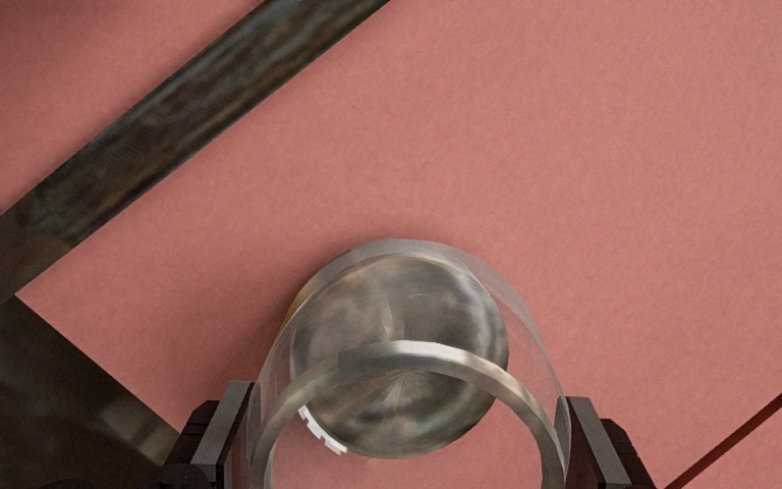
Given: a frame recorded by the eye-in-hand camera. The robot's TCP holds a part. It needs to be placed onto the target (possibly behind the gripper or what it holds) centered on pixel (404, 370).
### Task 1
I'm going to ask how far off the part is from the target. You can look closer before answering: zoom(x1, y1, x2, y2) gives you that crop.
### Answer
zoom(270, 159, 600, 489)
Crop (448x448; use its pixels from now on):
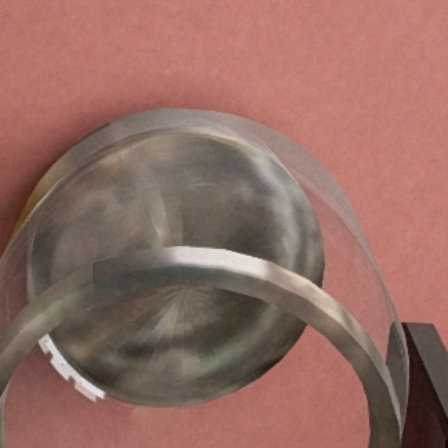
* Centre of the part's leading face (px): (188, 273)
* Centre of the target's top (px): (182, 286)
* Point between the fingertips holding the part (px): (186, 351)
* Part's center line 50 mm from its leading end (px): (185, 410)
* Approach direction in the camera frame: [-0.14, -0.29, 0.95]
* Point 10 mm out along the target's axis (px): (190, 308)
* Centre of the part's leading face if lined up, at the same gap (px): (188, 303)
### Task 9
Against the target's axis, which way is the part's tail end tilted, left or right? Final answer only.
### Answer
Left
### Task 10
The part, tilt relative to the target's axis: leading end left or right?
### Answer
Right
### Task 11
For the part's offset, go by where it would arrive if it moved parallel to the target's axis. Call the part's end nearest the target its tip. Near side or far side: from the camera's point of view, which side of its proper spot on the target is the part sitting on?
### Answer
Near side
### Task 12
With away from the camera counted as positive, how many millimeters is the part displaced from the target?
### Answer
-7.0 mm
